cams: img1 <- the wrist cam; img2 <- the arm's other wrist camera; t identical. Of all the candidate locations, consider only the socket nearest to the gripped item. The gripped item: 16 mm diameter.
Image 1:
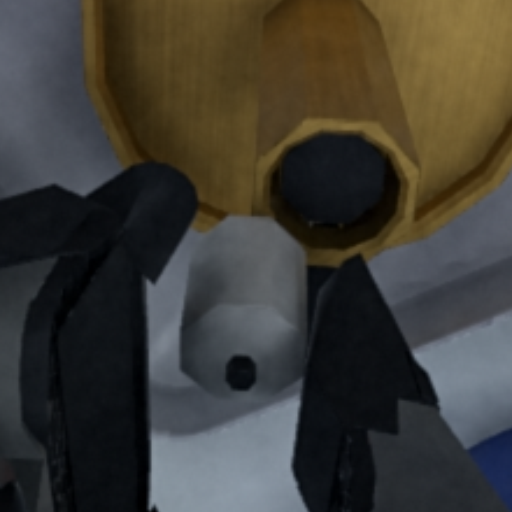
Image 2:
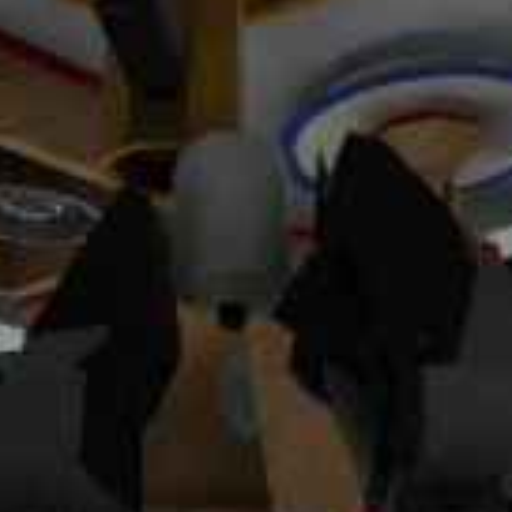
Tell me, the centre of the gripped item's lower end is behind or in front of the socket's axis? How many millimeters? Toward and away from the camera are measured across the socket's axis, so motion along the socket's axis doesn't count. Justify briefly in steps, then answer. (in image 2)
Image 2: leading end at (233, 155), socket at (170, 175)
Image 1: leading end at (248, 256), socket at (334, 196)
Let g be the gap along the axis, d the offset away from image 2's camera, and s the offset to the right in image 2
s ≈ 9.7 mm
In image 2 it looks -3.4 mm out along the axis: 0.91 g + 0.41 d - 0.02 s = -3.4
In image 1 it looks 7.2 mm out along the axis: 0.45 g - 0.84 d - 0.32 s = 7.2
Solving: g = 1.6 mm, d = -11.4 mm
Answer: in front, 11.4 mm
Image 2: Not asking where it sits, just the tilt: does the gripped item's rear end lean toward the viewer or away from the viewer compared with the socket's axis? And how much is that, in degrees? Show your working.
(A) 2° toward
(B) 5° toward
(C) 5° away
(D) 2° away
If it were straight, the gripped item would be seen about 64° from end-on
It's seen about 59° from end-on
Its rear end leans 64 - 59 = 5° toward the viewer, so its leading end points away from the viewer
Answer: B
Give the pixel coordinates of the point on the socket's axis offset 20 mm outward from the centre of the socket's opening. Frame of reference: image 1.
(341, 269)
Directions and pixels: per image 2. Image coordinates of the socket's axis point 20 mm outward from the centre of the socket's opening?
(165, 292)
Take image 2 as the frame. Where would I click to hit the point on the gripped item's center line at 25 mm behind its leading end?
(232, 313)
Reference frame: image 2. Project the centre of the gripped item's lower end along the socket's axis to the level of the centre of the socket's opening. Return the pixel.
(233, 146)
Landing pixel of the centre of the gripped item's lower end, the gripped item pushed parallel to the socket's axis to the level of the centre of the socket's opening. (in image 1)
(249, 250)
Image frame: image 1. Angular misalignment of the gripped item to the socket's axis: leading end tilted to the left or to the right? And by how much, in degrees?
right, 1°
